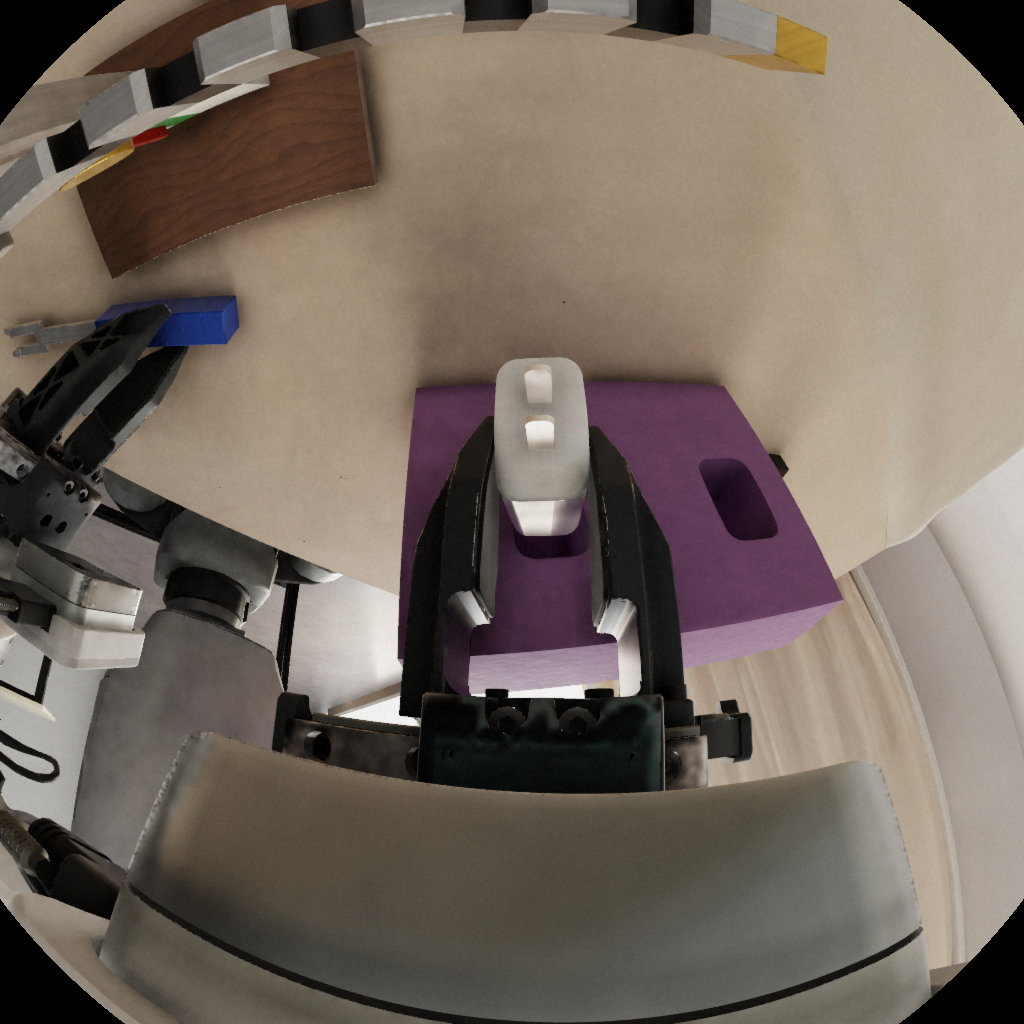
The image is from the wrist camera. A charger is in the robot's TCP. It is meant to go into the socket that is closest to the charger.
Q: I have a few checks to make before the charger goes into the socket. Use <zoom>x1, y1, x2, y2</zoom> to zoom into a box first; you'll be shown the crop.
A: <zoom>300, 280, 750, 730</zoom>
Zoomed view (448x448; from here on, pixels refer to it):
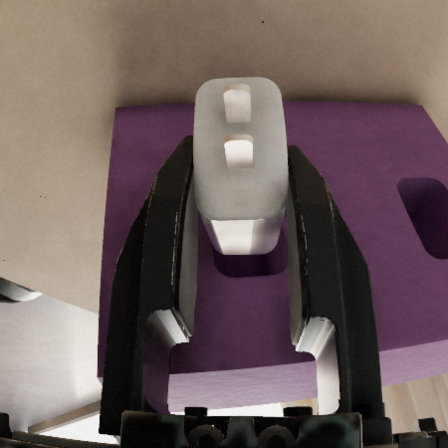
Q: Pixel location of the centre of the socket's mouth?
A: (245, 225)
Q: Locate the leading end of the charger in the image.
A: (243, 198)
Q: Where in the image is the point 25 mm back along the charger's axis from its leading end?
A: (241, 171)
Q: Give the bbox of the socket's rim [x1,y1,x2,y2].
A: [206, 182, 288, 277]
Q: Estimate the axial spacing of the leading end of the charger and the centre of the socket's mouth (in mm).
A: 10.4
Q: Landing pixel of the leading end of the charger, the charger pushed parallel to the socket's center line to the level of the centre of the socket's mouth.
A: (241, 217)
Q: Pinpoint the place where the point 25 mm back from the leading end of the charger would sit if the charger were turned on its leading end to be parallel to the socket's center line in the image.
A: (250, 143)
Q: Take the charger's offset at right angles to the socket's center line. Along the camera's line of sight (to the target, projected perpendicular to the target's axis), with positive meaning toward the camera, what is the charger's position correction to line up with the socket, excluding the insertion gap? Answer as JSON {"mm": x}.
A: {"mm": 3.5}
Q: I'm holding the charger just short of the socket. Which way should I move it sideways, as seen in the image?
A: Right.
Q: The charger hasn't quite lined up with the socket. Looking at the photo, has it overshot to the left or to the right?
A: It has overshot to the left.
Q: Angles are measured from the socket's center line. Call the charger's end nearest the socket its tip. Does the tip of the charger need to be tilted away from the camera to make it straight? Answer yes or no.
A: no
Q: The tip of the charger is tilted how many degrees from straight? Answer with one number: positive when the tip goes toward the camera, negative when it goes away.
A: -25°
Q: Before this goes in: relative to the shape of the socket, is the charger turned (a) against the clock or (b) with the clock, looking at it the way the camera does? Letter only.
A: b
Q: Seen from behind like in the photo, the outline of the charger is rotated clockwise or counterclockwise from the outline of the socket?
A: clockwise
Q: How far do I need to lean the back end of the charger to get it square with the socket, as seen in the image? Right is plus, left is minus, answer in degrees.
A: 3°
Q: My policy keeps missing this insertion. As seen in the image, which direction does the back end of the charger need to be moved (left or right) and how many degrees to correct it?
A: Right, 3 degrees
